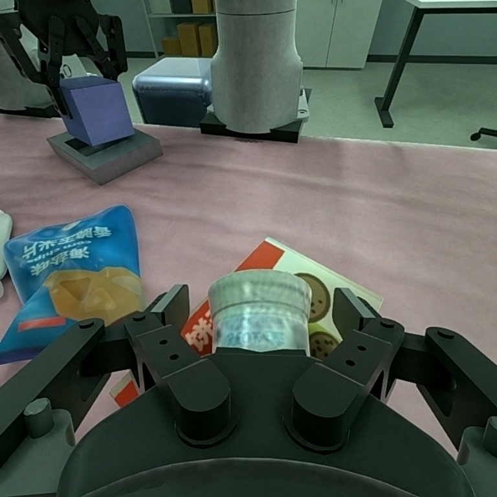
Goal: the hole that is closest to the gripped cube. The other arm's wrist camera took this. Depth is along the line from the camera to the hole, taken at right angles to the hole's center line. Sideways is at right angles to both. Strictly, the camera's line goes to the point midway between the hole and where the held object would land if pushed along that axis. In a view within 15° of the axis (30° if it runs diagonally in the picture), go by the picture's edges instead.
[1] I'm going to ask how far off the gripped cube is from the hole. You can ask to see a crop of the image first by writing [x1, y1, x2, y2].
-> [10, 30, 140, 160]
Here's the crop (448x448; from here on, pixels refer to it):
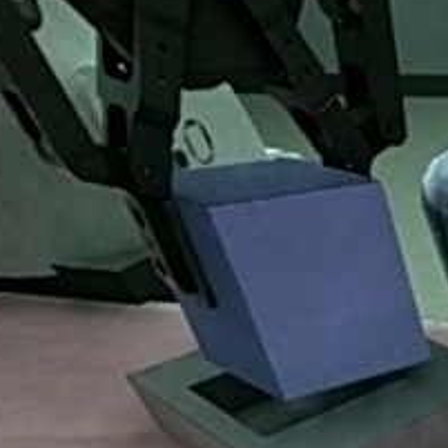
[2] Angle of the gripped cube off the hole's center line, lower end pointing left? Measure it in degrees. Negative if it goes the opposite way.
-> 5.7
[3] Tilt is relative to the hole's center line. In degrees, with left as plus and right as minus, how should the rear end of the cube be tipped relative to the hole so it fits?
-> +5.7°
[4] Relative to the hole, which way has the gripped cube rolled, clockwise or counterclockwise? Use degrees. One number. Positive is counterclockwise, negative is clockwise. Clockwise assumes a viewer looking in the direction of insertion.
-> 1.0
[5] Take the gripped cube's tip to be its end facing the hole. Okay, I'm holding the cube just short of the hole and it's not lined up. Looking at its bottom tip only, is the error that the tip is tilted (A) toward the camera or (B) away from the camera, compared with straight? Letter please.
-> A
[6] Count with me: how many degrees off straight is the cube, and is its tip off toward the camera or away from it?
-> 3.6 degrees, toward the camera.
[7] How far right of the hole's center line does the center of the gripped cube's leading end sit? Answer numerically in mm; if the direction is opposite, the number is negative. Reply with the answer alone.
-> 12
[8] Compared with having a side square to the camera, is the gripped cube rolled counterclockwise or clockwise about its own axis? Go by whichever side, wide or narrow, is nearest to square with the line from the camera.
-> Counterclockwise
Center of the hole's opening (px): [298, 381]
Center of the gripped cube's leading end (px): [319, 360]
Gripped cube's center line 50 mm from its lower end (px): [272, 230]
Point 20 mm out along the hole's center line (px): [275, 335]
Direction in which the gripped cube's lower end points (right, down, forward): [-0.02, 0.73, 0.69]
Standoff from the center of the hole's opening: 6 mm
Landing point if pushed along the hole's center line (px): [326, 374]
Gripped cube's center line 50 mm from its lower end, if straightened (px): [259, 234]
